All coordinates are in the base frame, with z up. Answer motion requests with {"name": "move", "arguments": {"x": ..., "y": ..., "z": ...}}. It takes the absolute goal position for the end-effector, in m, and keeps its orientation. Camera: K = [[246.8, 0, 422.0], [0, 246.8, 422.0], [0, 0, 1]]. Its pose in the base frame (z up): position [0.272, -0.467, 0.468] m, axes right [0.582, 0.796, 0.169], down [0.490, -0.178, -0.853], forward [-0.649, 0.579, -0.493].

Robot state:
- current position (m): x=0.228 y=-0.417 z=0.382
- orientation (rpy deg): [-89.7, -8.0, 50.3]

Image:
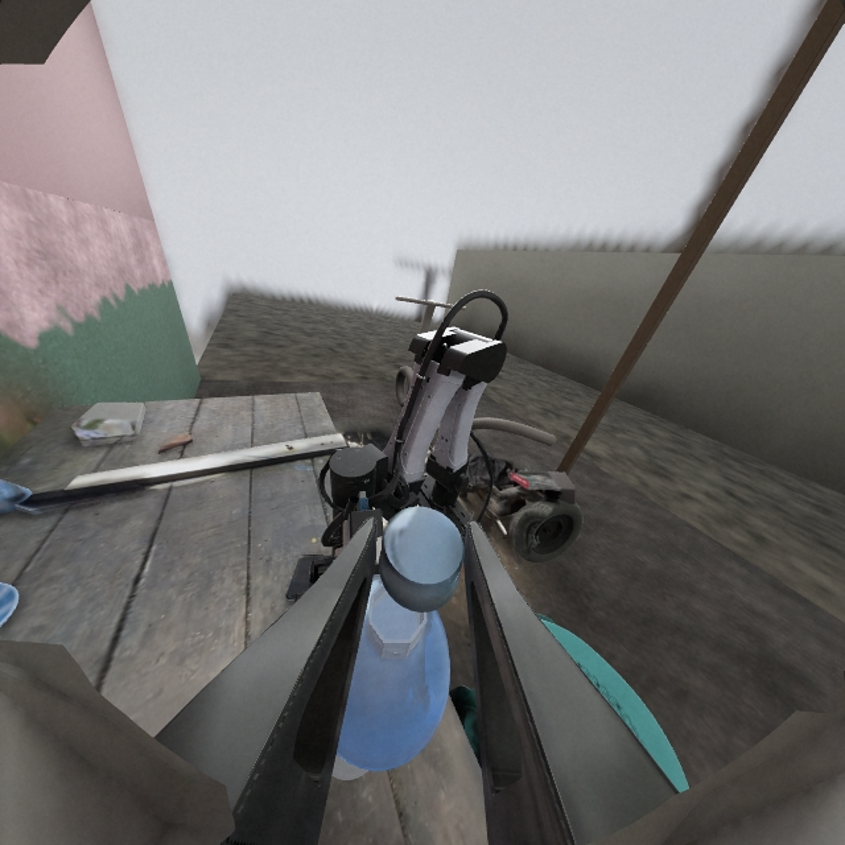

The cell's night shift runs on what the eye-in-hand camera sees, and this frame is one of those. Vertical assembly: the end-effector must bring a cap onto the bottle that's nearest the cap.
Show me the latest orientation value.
[-89.7, -8.0, 50.3]
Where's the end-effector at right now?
x=0.228 y=-0.417 z=0.382
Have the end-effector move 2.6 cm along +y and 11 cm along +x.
{"name": "move", "arguments": {"x": 0.338, "y": -0.391, "z": 0.382}}
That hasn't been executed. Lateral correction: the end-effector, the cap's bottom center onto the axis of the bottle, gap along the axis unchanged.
{"name": "move", "arguments": {"x": 0.228, "y": -0.423, "z": 0.382}}
